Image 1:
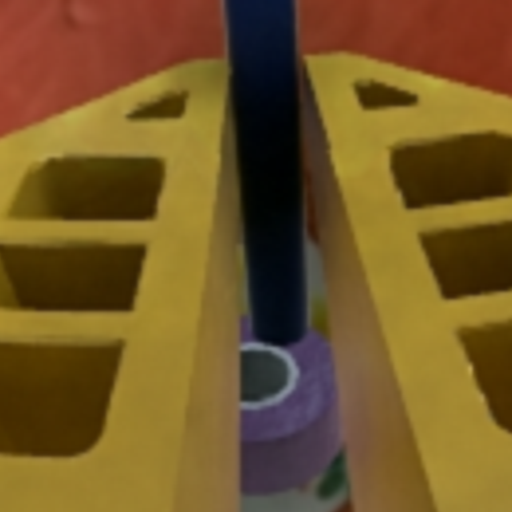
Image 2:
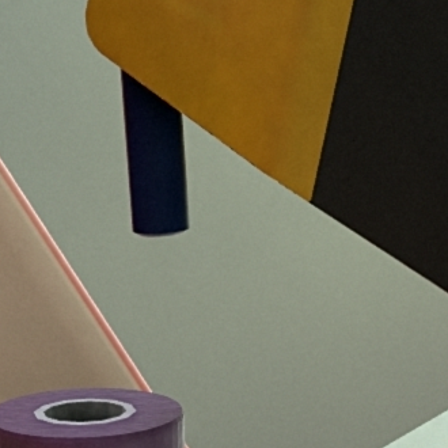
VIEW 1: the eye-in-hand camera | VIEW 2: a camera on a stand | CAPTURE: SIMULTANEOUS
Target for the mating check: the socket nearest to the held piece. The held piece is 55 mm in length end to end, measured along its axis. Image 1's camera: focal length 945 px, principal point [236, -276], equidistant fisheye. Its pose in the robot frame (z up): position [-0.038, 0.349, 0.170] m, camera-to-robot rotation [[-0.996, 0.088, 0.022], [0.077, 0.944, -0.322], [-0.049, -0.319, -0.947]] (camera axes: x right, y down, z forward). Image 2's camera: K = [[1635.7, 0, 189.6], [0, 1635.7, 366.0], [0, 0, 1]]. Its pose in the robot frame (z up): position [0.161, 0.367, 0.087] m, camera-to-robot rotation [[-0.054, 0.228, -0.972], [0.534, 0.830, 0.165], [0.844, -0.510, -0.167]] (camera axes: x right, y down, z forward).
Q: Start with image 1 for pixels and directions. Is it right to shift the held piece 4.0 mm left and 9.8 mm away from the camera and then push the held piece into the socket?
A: Not yet. Tilt the held piece's rear end 3° towards the camera, pivoting on its leading end. Then make that move, and guide it straight in.
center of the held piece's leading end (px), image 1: [280, 329]
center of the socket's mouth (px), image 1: [253, 375]
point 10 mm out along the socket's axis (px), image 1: [246, 330]
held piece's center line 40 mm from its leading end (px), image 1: [262, 40]
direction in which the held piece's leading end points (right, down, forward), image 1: [0.06, 0.98, 0.17]
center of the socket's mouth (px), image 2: [84, 411]
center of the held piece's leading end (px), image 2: [161, 234]
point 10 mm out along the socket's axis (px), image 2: [81, 330]
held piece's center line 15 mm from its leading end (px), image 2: [152, 109]
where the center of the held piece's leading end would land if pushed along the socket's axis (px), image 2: [165, 401]
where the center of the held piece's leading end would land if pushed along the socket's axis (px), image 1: [290, 425]
